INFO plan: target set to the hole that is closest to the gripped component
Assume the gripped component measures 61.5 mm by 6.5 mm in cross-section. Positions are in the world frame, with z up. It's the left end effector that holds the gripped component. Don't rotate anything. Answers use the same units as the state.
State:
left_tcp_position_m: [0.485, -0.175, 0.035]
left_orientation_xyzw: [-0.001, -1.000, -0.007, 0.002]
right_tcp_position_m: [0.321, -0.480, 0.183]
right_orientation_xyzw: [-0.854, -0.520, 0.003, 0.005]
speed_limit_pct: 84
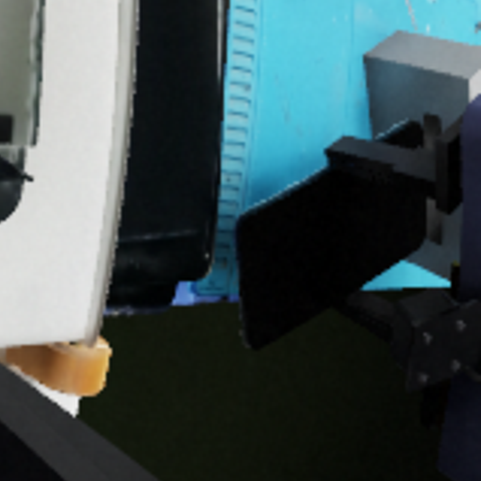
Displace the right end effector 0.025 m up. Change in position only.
[0.000, 0.000, 0.025]
